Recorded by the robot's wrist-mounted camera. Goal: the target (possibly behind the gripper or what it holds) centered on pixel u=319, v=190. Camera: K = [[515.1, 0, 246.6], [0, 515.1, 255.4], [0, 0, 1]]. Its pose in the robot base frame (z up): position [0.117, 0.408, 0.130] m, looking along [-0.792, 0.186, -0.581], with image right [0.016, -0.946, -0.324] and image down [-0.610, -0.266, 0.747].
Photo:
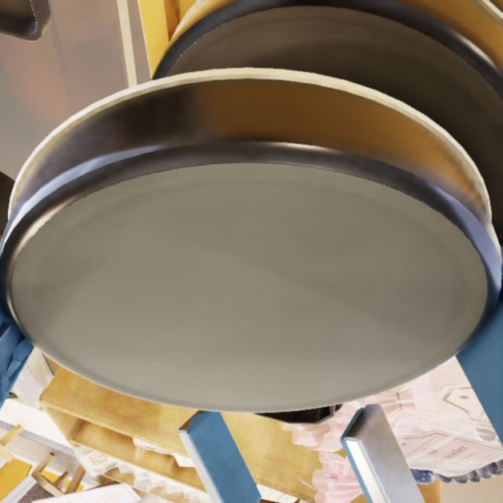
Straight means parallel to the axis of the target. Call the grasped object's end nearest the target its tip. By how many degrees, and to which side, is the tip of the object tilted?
18° to the left
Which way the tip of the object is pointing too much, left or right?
It points too much to the left.
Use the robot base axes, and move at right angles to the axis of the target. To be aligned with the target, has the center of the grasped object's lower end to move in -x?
no
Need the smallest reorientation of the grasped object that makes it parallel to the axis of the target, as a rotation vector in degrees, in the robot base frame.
[-19, 0, 0]
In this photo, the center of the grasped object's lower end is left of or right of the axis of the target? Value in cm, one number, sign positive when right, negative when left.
-0.6
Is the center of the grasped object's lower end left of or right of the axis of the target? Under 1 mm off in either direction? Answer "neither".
left
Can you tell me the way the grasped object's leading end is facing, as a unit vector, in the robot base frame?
[0.00, 0.32, -0.95]
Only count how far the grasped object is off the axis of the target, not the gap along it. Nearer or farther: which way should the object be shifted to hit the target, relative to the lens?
Nearer
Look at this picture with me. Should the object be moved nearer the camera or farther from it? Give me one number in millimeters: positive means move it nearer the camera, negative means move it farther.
+2 mm
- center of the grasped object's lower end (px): (249, 268)
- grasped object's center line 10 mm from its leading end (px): (248, 327)
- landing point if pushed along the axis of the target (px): (284, 184)
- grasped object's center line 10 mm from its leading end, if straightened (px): (225, 323)
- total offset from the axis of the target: 0.6 cm
